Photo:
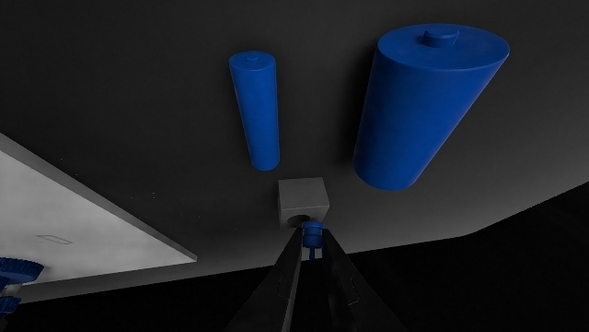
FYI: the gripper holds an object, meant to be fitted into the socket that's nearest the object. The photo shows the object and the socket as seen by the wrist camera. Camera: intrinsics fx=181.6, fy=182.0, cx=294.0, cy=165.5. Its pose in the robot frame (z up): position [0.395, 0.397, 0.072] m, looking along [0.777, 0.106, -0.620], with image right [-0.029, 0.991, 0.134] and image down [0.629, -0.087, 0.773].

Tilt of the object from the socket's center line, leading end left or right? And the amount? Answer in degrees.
Right, 12.3 degrees
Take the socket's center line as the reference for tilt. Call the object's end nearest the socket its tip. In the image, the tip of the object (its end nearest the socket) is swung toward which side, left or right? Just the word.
right
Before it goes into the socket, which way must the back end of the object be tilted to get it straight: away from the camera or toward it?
The back end must be tilted 6.8° toward the camera.
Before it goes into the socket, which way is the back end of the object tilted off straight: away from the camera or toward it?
The back end is tilted 6.8° away from the camera.
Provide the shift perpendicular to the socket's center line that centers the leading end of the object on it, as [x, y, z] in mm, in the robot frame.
[1.4, -8.9, 0.0]
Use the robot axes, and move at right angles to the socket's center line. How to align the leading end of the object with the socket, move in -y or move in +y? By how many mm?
-y, 8.9 mm
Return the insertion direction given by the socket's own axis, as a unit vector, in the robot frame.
[0.00, 0.00, -1.00]
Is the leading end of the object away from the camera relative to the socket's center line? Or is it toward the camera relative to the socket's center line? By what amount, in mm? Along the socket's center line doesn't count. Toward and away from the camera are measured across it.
Toward, 0.1 mm
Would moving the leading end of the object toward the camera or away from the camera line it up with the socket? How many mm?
Away, 0.1 mm
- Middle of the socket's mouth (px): (298, 219)
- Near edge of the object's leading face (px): (312, 220)
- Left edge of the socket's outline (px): (287, 221)
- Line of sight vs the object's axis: 76.5 degrees
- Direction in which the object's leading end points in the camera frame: [0.07, -0.86, 0.51]
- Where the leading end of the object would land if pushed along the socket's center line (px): (311, 217)
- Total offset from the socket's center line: 9.0 mm
